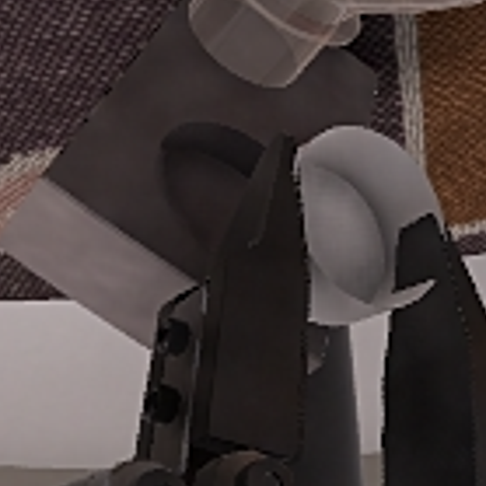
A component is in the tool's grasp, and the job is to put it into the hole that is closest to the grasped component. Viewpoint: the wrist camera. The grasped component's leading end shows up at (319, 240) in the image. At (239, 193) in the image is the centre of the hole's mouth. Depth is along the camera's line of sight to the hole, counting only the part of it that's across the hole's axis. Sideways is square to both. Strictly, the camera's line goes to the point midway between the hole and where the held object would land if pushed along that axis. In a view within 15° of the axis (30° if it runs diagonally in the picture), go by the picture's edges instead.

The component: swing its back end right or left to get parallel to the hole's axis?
left

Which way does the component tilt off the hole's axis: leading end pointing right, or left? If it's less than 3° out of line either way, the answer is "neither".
left

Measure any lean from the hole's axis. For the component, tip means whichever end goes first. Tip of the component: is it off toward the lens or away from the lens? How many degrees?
Away from the lens, 15°

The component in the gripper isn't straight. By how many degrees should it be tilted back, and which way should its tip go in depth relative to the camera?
15°, tip toward the camera
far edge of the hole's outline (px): (280, 159)
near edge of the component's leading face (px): (265, 292)
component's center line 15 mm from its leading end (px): (372, 214)
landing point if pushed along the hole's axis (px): (297, 261)
